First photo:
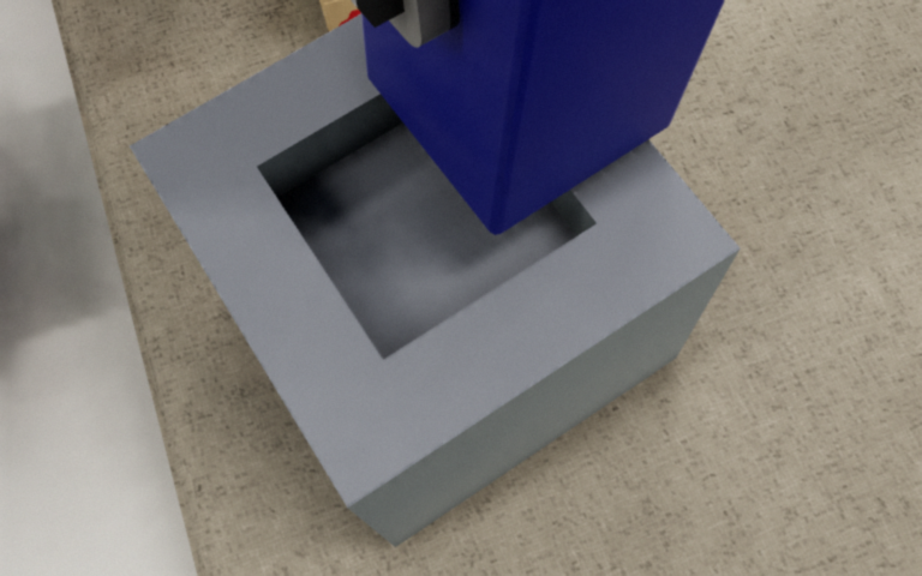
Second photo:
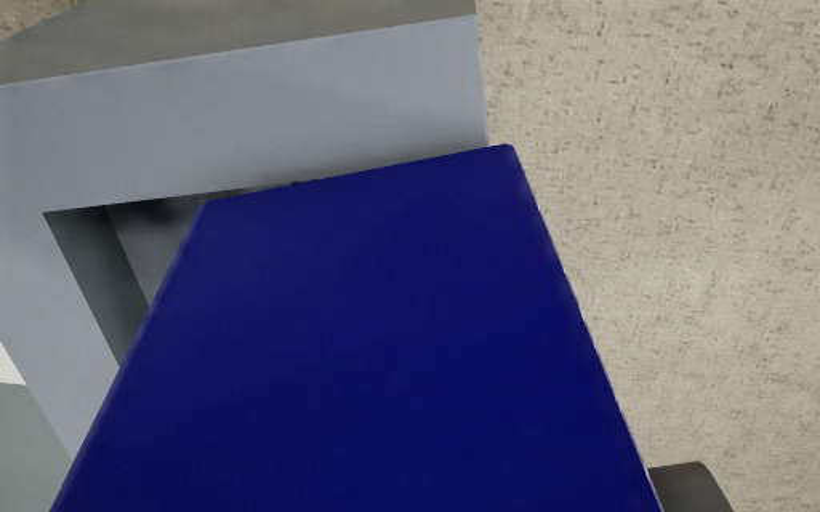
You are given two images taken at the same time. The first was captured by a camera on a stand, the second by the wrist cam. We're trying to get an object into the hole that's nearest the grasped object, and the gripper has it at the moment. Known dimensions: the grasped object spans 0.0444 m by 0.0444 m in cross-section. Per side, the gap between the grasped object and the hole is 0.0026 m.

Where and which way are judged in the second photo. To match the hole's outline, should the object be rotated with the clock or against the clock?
with
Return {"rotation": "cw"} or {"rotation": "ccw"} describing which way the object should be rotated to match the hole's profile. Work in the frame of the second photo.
{"rotation": "cw"}
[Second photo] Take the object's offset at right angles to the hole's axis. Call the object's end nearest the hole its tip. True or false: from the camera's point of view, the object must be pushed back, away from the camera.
True
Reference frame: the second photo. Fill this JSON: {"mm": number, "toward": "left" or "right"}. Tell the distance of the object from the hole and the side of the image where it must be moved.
{"mm": 21.2, "toward": "left"}
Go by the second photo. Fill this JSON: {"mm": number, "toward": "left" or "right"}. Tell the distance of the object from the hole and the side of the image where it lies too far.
{"mm": 21.2, "toward": "right"}
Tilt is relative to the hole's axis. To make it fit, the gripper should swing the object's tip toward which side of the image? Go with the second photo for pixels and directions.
Right
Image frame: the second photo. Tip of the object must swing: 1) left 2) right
2
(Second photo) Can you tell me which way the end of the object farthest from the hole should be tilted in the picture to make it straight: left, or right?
Left
